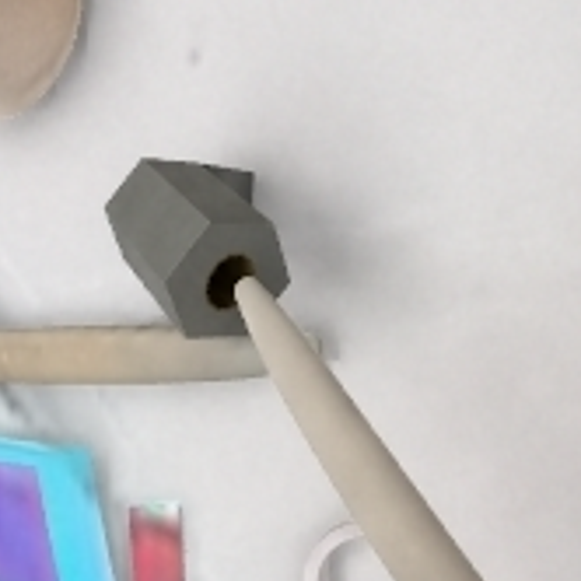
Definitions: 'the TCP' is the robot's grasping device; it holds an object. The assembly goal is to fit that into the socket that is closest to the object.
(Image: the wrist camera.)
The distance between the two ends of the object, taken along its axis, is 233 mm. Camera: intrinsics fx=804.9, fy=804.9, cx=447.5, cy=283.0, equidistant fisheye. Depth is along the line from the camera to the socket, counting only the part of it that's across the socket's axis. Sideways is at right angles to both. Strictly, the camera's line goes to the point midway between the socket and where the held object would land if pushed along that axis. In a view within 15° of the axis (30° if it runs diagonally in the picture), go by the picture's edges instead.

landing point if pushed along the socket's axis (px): x=232, y=274
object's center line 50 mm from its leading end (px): x=330, y=420
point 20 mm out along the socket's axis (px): x=263, y=316
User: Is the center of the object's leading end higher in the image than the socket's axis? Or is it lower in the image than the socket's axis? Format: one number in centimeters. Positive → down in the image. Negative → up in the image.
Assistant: -0.2
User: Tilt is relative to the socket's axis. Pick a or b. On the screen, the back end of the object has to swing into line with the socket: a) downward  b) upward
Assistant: b
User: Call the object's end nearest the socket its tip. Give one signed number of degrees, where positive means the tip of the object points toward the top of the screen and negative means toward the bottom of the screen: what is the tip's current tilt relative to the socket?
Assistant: 10
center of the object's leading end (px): x=243, y=284
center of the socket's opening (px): x=230, y=282
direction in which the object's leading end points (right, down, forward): [-0.54, -0.60, 0.59]
